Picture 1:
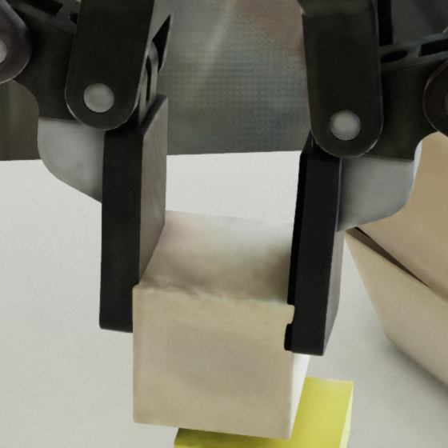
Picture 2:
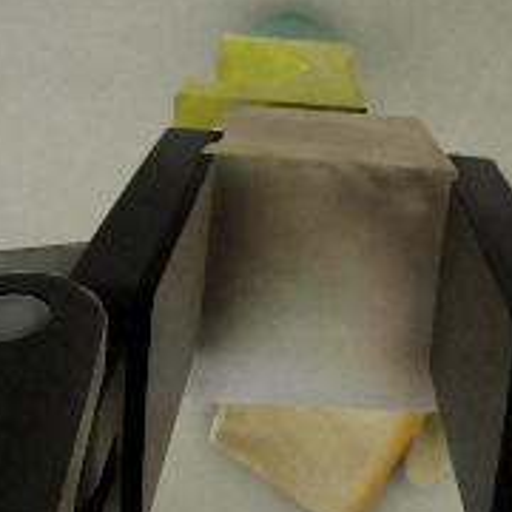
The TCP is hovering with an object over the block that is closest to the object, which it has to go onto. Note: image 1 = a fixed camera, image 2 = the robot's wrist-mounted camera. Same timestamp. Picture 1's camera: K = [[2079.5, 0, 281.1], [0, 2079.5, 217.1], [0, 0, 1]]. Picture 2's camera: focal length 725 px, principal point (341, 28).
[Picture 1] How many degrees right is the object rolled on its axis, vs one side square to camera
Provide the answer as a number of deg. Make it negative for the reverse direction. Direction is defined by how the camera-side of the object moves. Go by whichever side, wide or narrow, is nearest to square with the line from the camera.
-9
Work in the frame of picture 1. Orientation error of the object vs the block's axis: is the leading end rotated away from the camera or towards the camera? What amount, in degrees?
4° away
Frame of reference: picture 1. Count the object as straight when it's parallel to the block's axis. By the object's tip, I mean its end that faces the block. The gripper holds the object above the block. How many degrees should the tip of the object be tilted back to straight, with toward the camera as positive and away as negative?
+4°
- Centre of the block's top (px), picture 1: (266, 411)
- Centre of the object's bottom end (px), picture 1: (224, 388)
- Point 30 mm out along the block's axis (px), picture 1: (274, 265)
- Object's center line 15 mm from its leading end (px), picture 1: (225, 319)
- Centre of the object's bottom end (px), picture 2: (317, 204)
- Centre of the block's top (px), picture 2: (265, 193)
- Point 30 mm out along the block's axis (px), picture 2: (246, 291)
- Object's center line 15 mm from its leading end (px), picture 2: (318, 241)
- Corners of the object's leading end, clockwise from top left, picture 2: (228, 102), (420, 117), (403, 302), (214, 290)
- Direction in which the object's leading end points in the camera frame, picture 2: [-0.04, -0.08, 1.00]
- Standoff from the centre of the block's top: 4 mm
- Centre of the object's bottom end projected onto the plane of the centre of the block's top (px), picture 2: (317, 193)
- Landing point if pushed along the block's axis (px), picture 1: (223, 407)
